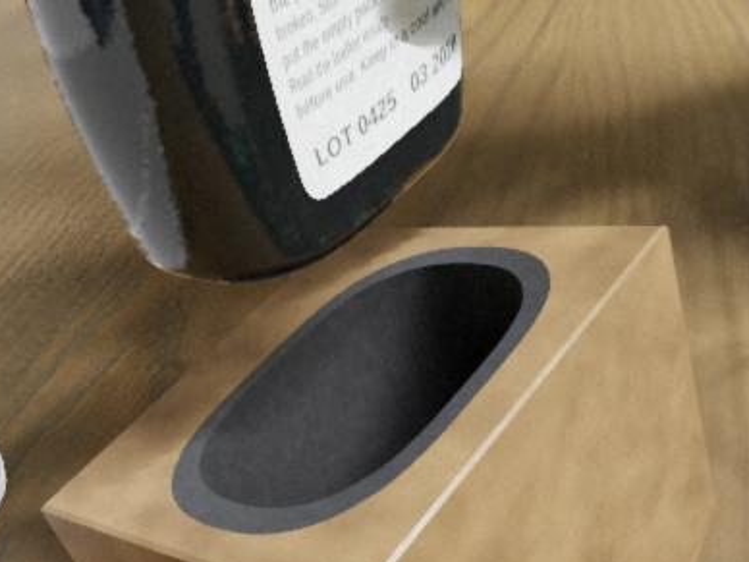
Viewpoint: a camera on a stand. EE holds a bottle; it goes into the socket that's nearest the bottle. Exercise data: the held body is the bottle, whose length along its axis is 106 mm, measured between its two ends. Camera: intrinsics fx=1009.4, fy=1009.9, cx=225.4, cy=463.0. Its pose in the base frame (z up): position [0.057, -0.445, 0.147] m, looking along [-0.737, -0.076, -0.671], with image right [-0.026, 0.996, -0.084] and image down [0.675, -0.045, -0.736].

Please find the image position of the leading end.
x=308, y=191

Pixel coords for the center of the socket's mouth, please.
x=362, y=372

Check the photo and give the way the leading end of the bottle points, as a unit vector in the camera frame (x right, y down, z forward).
[0.27, 0.74, 0.62]

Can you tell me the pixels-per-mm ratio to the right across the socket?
7.1

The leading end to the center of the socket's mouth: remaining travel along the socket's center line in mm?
27.1 mm

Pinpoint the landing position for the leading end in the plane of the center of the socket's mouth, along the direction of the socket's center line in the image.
x=372, y=359

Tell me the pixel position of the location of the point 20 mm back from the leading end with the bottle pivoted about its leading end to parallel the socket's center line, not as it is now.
x=252, y=41

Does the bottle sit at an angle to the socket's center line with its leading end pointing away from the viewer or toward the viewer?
Away

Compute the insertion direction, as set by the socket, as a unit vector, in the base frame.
[0.11, 0.31, -0.95]

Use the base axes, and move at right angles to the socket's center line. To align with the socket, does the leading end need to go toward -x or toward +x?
+x

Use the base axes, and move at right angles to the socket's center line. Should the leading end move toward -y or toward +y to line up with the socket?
-y

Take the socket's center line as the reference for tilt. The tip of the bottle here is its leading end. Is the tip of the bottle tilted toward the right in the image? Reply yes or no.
no

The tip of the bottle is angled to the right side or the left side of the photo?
It is angled to the left side.

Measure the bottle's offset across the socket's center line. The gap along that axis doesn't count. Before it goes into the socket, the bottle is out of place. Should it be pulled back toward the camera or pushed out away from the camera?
Pulled back

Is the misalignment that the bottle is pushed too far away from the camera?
Yes

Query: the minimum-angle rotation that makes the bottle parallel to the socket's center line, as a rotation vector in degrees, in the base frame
[7, -4, -1]
